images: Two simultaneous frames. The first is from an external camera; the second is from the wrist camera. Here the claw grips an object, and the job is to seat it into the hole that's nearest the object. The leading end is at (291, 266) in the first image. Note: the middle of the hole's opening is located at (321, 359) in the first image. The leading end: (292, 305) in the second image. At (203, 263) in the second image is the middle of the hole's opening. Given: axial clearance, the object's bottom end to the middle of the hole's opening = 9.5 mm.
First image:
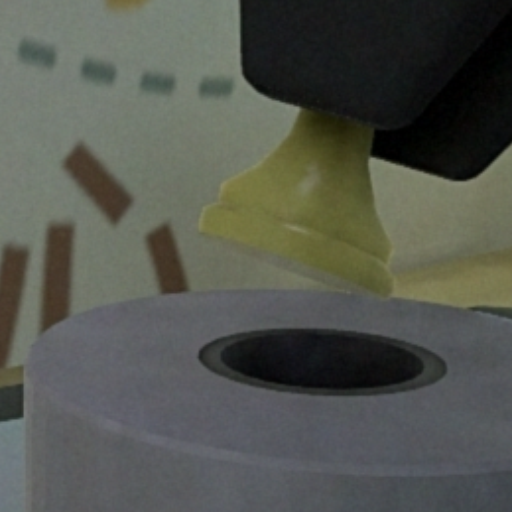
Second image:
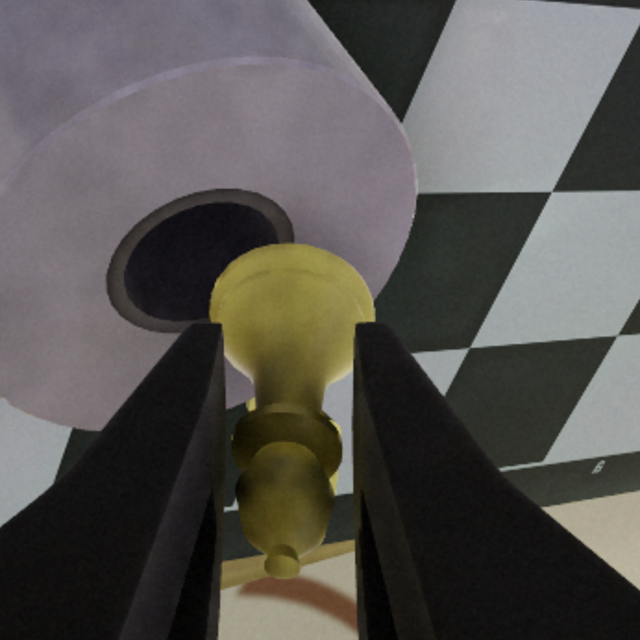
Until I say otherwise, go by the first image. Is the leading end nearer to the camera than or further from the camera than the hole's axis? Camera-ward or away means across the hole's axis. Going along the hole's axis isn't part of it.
nearer
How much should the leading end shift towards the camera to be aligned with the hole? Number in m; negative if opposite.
-0.006
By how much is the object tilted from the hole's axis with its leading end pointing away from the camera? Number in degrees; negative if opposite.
-17
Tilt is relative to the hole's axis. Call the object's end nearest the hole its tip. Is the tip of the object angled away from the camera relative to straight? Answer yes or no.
no
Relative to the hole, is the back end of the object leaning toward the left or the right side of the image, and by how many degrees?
Toward the right side, 17 degrees
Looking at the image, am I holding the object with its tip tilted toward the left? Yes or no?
Yes
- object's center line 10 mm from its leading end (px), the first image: (331, 153)
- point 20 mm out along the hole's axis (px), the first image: (329, 132)
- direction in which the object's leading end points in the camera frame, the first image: [-0.35, 0.93, -0.08]
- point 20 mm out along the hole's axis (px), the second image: (273, 404)
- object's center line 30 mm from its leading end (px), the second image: (291, 549)
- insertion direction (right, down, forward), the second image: [-0.39, -0.55, 0.74]
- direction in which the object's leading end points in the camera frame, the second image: [-0.01, -0.50, 0.87]
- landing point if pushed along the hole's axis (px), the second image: (258, 244)
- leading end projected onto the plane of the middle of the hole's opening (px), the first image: (287, 376)
